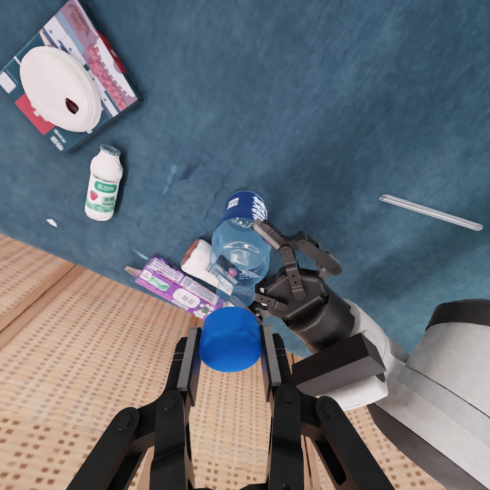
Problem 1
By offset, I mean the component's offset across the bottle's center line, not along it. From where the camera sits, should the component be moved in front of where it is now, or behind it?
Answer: behind

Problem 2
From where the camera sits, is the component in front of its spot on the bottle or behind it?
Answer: in front

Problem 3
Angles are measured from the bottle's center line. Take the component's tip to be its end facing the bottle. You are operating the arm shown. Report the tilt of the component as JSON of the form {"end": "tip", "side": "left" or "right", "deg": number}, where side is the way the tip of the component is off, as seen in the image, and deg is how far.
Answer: {"end": "tip", "side": "left", "deg": 5}

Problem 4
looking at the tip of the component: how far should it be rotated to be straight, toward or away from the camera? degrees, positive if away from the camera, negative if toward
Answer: -9°

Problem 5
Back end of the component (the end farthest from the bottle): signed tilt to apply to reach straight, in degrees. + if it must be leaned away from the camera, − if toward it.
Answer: 9°

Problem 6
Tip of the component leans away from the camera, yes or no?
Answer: Yes
